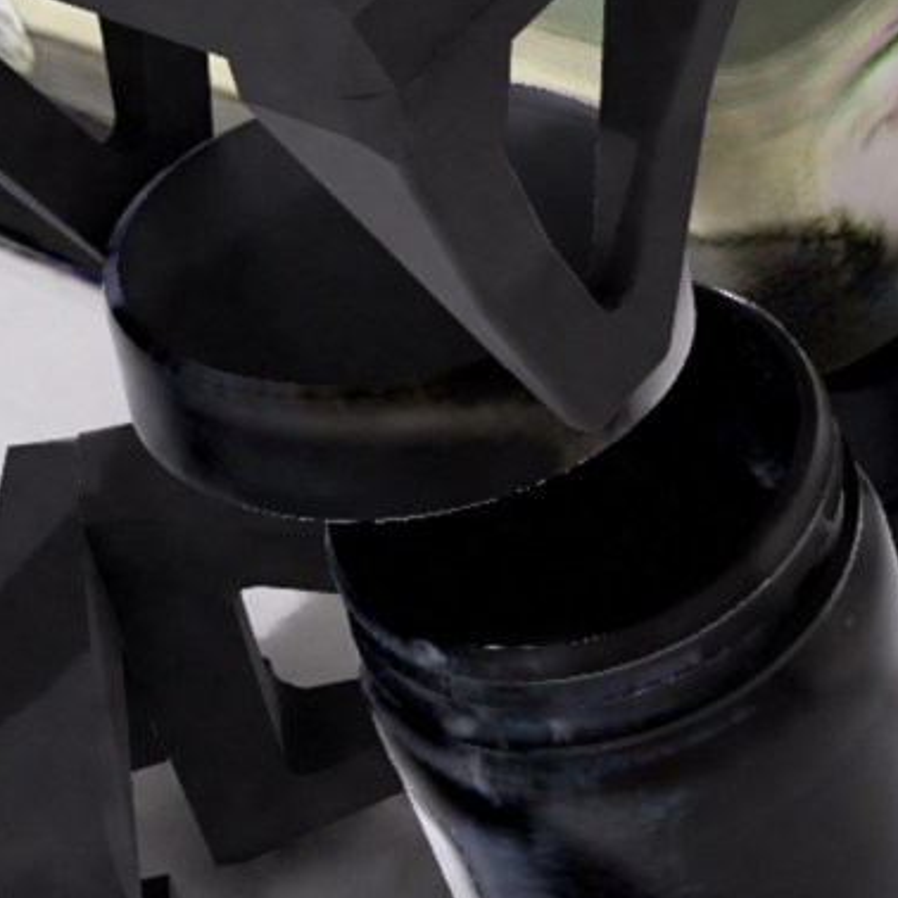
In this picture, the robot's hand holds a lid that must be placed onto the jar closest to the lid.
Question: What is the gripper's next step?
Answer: Swing the lid's upper end 9.0 degrees left and 7.8 degrees toward the camera, pivoting on its bottom. Shift the lid 0.0124 m right and 0.0135 m toward the camera. Then push it straight on.
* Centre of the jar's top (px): (567, 452)
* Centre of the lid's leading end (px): (409, 349)
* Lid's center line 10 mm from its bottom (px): (395, 275)
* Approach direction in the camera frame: [0.27, 0.63, 0.73]
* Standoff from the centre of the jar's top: 0.0108 m
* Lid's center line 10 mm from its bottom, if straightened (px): (384, 286)
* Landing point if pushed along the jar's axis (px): (435, 415)
